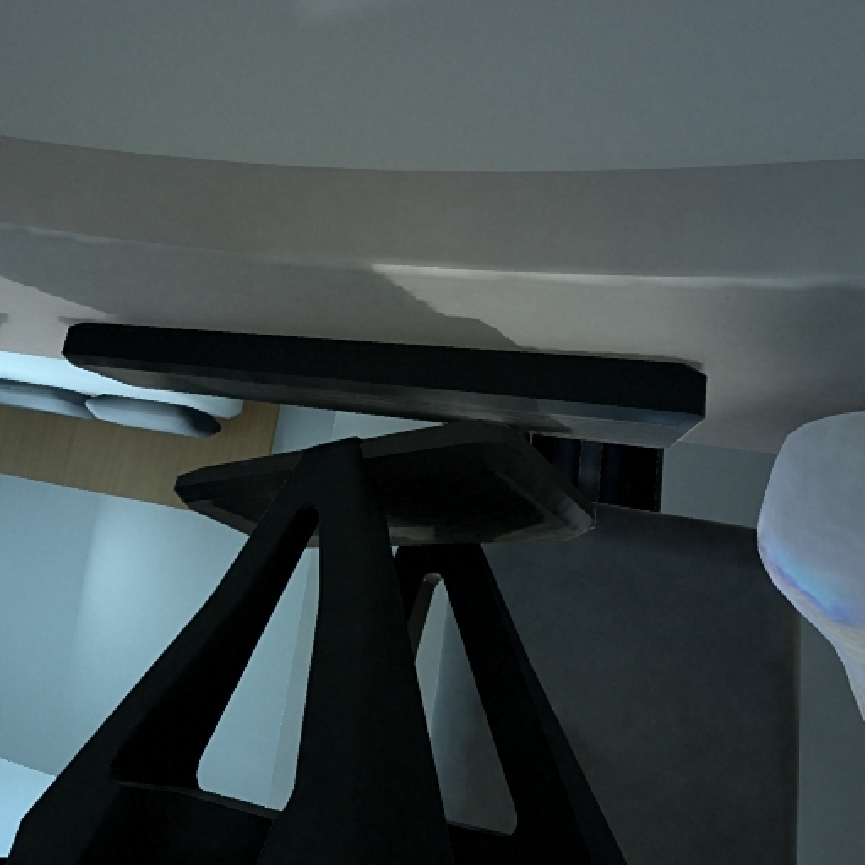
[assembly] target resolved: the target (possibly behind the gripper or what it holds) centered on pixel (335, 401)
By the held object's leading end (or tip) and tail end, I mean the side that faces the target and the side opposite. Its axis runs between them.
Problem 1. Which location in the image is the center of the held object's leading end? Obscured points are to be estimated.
(362, 481)

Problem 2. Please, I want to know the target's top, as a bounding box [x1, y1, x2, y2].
[57, 361, 703, 451]

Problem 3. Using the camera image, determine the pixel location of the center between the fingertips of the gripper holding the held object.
(392, 480)

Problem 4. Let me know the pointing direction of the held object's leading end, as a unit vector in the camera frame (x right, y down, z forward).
[0.19, -0.85, 0.50]

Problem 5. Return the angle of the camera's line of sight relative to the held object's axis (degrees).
69

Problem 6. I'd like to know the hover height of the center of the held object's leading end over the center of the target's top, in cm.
1.63

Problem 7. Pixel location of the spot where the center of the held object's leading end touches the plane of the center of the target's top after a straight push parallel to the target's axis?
(373, 411)

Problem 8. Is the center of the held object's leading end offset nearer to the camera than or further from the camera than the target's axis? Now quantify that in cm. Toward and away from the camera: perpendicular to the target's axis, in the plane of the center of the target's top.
Can't tell exactly from this view: somewhere between 0.30 cm nearer and 0.80 cm further. I'd look again from closer, or from another side.

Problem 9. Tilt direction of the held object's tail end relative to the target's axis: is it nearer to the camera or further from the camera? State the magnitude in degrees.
19 degrees nearer

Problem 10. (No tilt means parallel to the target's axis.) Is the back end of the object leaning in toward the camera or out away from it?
toward

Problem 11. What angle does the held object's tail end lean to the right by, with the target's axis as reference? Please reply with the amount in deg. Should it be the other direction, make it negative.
-1

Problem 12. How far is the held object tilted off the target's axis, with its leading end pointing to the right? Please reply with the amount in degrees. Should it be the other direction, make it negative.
1

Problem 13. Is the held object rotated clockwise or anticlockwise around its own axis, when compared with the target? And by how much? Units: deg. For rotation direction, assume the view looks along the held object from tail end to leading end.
23 degrees anticlockwise
